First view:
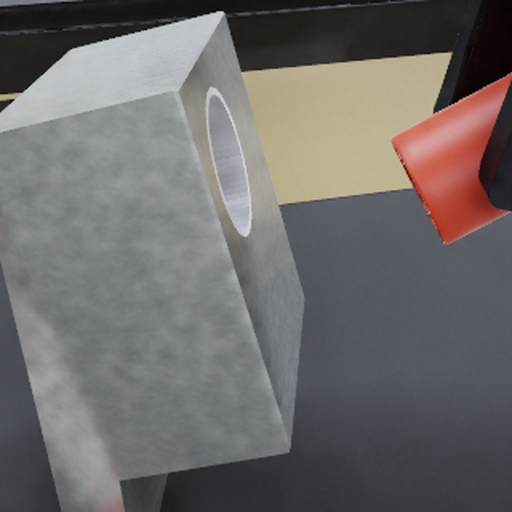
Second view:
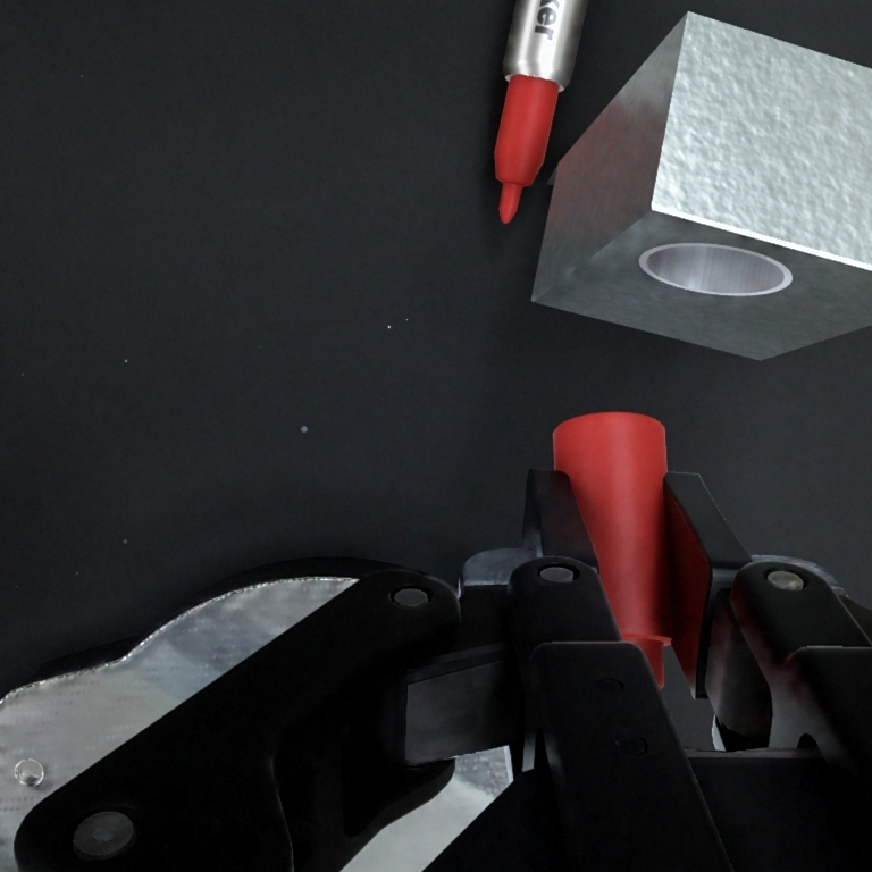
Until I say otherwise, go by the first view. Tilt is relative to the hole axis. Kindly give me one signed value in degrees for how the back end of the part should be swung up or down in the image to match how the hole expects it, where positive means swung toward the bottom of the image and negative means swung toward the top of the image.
+16°

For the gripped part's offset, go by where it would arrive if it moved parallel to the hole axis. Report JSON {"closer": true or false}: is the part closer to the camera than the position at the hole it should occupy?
{"closer": true}

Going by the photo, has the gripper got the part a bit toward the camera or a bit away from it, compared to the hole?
A bit toward the camera, 7.1 mm.

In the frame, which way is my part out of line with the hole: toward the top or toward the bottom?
bottom

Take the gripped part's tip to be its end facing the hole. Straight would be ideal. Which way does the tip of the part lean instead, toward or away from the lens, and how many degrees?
Toward the lens, 3°

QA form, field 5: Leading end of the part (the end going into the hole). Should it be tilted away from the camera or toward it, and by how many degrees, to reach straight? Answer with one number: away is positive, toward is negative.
3°

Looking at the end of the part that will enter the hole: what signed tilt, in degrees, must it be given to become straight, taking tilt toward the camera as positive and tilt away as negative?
-3°
